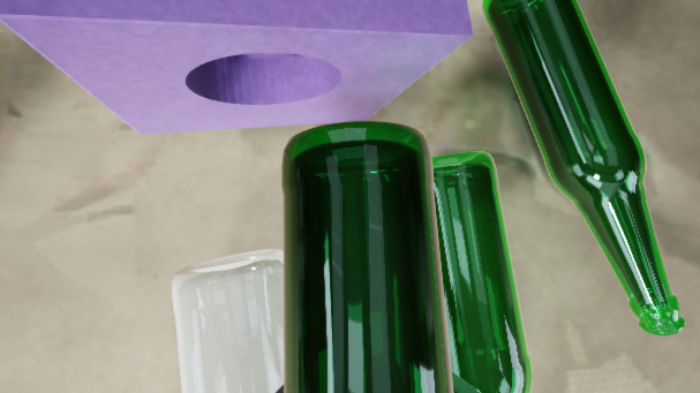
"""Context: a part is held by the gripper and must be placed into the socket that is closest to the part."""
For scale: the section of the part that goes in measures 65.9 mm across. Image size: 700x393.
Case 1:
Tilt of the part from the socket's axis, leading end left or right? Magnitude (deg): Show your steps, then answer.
Leading end at (356, 139)
50 mm back along its center line: (362, 252)
If it were straight, that would be at (371, 250)
The difference has a component of 10.4 px left
At about 2.31 px/mm, that's 10.4 / 2.31 = 4.5 mm
Its tail end leans asin(4.5 / 50) = 5° that way, so its leading end points right
So: right, 5°
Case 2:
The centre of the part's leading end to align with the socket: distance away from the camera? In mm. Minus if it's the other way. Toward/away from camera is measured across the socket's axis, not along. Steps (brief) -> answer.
Leading end at (356, 139), socket at (268, 83)
Gap along the axis ≈ 32.1 mm
Pushed straight in, it lands at (347, 72)
Its miss has a component of 5.2 px towards the camera
Scale that way ≈ 0.75 px/mm
Offset = 5.2 / 0.75 = 6.9 mm
So: +6.9
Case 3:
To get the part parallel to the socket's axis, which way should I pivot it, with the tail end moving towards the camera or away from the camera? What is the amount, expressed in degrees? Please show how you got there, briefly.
If it were straight, the part would be seen about 80° from end-on
It's seen about 75° from end-on
Its tail end leans 80 - 75 = 5° towards the camera, so its leading end points away from the camera
So: away, 5°
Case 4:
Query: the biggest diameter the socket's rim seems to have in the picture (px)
156 px
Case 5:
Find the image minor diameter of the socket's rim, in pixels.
52 px
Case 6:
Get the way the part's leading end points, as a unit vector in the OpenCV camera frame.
[-0.07, -0.97, 0.23]
